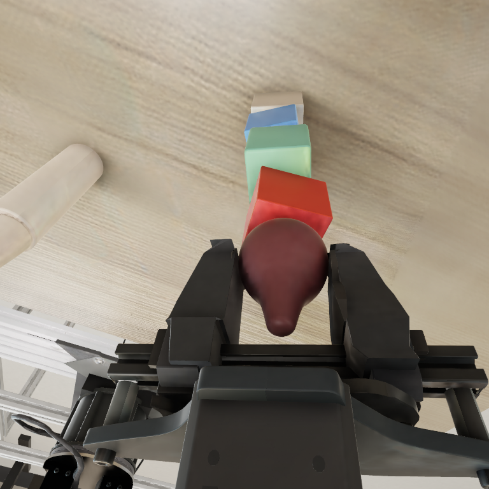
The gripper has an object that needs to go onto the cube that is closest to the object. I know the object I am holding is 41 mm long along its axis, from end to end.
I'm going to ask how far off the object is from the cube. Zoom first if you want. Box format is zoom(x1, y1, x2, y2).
zoom(160, 190, 370, 400)
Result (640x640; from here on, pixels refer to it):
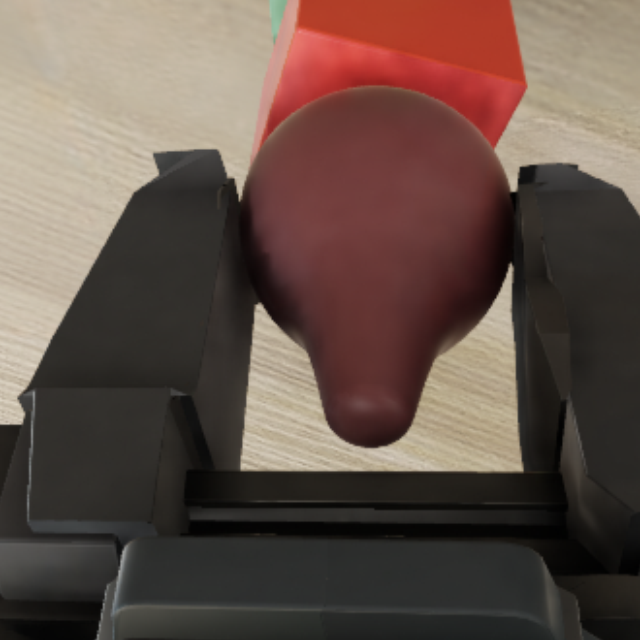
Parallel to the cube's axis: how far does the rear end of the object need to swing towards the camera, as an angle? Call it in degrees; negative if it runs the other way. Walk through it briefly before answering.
Leading end at [376, 181]
30 mm back along its center line: [371, 349]
If it were straight, that would be at [374, 359]
The difference has a component of 9.7 px closer to the camera
At about 6.7 px/mm, that's 9.7 / 6.7 = 1.4 mm
Its rear end leans asin(1.4 / 30) = 3° that way, so its leading end points farther from the camera
So: -3
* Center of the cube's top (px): [377, 148]
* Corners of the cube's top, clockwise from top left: [295, 24], [530, 86], [447, 256], [240, 204]
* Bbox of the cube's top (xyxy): [240, 24, 530, 256]
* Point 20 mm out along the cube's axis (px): [376, 250]
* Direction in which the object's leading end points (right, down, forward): [0.11, -0.56, 0.82]
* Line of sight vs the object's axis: 35 deg
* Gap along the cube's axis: 6.8 mm
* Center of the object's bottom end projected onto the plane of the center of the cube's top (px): [376, 149]
